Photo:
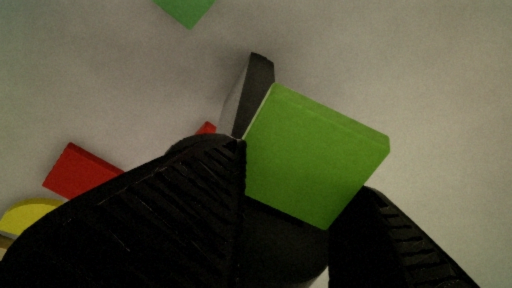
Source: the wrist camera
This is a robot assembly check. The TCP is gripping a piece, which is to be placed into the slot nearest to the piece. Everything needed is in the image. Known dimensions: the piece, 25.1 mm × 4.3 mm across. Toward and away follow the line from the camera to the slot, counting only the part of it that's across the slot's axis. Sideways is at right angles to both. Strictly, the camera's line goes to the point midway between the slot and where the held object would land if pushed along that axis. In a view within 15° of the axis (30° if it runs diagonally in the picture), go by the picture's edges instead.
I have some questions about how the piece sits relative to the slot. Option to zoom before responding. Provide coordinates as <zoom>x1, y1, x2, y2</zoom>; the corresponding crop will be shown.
<zoom>120, 18, 390, 288</zoom>
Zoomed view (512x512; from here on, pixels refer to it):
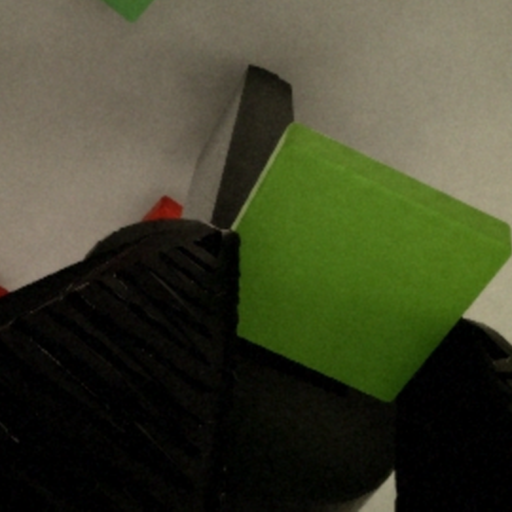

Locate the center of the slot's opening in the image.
[251, 342]

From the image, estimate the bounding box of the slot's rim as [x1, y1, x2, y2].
[146, 285, 348, 399]

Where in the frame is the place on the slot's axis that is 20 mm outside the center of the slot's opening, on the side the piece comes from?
[332, 222]

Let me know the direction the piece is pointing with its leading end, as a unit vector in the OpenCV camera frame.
[-0.41, 0.69, 0.60]

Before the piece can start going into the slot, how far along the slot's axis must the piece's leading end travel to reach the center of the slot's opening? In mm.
6.8 mm

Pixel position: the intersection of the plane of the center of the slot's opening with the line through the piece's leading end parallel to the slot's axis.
[265, 386]

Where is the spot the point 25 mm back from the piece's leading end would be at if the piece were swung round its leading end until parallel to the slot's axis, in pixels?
[411, 181]

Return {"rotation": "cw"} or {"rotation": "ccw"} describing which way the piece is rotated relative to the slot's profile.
{"rotation": "cw"}

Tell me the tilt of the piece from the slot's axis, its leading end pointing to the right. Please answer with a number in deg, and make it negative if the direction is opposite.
+1

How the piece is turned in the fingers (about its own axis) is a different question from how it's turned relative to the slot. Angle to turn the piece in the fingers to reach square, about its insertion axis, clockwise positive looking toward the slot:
-7°

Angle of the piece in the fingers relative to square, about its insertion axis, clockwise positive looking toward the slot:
+7°

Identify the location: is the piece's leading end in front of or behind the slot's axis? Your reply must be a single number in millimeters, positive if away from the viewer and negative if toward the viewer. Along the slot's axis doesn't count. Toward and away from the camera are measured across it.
-5.2

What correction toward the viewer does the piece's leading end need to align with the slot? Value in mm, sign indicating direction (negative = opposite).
-5.2

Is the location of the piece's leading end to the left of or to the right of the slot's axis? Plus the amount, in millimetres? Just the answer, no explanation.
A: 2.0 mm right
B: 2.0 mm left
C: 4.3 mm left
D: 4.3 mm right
D

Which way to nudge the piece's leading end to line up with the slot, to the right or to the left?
Left

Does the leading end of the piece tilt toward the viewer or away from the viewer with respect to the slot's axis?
Away

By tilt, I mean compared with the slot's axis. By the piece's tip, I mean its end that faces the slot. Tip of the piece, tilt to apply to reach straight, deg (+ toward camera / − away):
5°

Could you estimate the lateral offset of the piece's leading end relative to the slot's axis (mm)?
6.8 mm
